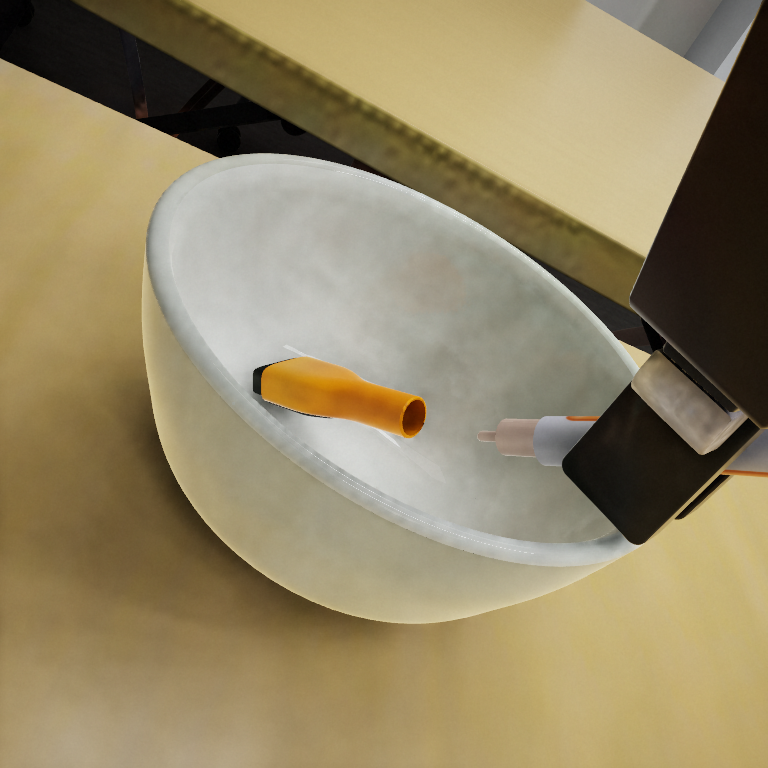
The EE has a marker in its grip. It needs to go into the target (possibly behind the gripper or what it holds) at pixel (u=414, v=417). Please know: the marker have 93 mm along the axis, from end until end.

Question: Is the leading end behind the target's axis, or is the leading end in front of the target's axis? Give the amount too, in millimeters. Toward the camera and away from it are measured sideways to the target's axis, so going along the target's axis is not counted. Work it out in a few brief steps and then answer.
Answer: Leading end at (478, 435), target at (414, 417)
Gap along the axis ≈ 20.1 mm
Pushed straight in, it lands at (407, 414)
Its miss has a component of 7.1 px toward the viewer
Scale that way ≈ 2.45 px/mm
Offset = 7.1 / 2.45 = 2.9 mm
Answer: In front, 2.9 mm
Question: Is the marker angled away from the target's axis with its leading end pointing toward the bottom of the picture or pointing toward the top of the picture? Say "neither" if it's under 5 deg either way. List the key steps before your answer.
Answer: Leading end at (478, 435)
50 mm back along its center line: (696, 443)
If it were straight, that would be at (697, 502)
The difference has a component of 56.4 px toward the top of the picture
At about 5.35 px/mm, that's 56.4 / 5.35 = 10.5 mm
Its back end leans asin(10.5 / 50) = 12° that way, so its leading end points toward the bottom of the picture
Answer: Down
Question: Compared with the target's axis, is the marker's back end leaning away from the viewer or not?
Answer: No
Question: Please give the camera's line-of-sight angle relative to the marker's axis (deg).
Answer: 54 deg
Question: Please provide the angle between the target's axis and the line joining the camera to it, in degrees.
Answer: 55 deg
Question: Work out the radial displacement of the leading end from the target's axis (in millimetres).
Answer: 2.9 mm
